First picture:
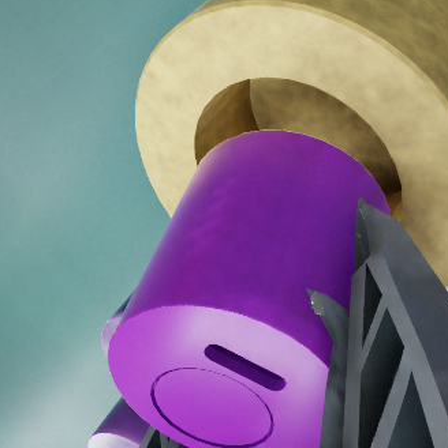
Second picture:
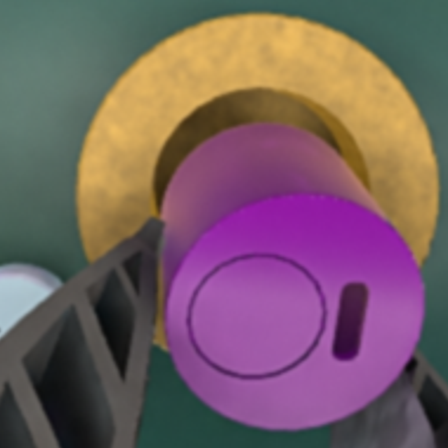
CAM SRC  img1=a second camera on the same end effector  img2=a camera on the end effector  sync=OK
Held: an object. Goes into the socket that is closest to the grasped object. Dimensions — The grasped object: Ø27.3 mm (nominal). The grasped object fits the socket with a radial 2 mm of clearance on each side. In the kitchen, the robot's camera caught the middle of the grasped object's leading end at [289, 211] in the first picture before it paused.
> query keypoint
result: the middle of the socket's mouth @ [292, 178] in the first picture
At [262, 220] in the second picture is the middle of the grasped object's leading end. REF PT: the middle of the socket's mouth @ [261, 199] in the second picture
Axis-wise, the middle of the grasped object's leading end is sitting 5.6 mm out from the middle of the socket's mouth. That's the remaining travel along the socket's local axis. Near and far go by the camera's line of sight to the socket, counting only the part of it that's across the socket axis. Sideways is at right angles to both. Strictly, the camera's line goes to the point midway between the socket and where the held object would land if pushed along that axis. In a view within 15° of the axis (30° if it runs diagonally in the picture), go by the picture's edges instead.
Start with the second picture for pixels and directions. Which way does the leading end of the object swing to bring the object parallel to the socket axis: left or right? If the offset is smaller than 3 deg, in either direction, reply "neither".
neither
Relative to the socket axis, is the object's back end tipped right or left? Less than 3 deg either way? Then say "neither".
neither
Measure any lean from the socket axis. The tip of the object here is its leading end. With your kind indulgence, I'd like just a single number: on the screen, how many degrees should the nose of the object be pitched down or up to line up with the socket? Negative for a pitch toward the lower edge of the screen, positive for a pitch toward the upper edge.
-11°
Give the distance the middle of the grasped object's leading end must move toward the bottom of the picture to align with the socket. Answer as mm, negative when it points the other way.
-2.2
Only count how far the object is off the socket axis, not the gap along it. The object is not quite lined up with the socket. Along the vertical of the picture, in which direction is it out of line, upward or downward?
Downward
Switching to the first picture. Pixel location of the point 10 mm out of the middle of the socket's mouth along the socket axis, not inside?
[261, 220]
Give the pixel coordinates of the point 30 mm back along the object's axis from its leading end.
[225, 392]
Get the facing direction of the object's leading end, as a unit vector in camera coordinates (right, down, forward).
[0.27, -0.62, 0.73]
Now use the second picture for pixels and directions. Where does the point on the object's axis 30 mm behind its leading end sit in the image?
[297, 320]
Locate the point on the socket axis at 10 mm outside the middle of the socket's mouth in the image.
[268, 208]
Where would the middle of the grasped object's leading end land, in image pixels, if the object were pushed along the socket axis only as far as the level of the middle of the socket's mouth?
[258, 214]
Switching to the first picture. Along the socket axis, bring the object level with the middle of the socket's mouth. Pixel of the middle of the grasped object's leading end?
[305, 188]
